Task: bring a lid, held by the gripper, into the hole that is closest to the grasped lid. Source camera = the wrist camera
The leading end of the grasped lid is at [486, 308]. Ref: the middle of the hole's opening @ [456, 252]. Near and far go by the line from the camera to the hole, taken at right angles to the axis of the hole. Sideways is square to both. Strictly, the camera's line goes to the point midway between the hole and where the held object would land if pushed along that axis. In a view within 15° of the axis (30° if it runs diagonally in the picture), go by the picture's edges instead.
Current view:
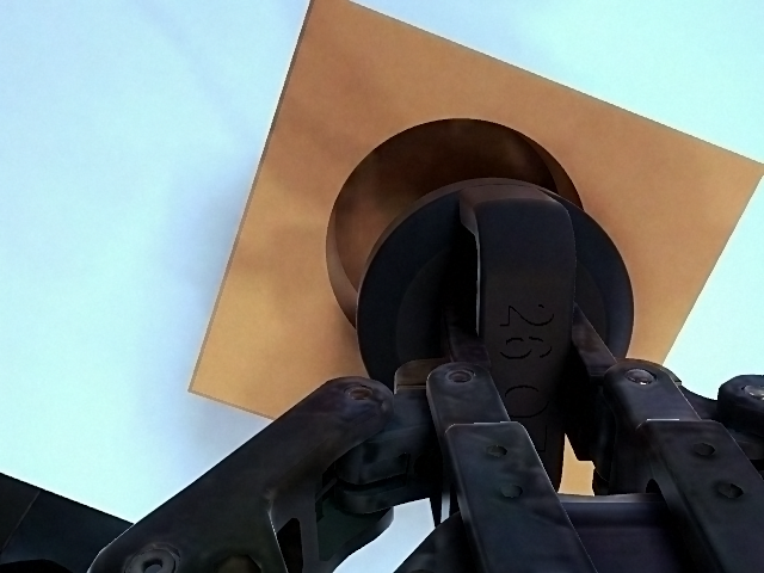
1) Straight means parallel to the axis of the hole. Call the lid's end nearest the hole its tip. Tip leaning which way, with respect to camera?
Away from the camera.
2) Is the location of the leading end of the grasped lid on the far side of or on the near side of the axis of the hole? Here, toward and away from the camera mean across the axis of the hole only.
far side
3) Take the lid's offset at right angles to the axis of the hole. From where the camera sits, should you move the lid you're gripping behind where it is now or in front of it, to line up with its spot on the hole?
In front
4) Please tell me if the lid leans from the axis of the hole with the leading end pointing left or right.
left
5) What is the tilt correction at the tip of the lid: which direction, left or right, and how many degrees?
Right, 2°
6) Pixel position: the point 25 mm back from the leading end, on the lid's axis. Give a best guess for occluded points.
[501, 335]
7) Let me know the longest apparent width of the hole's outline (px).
264
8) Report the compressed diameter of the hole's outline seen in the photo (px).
252
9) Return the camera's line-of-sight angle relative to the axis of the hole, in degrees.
15
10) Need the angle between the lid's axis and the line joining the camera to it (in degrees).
18
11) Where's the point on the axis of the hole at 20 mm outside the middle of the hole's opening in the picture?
[462, 271]
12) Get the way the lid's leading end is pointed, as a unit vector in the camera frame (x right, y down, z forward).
[0.00, -0.25, 0.97]
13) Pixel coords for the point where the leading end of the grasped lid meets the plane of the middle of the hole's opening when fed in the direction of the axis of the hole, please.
[484, 303]
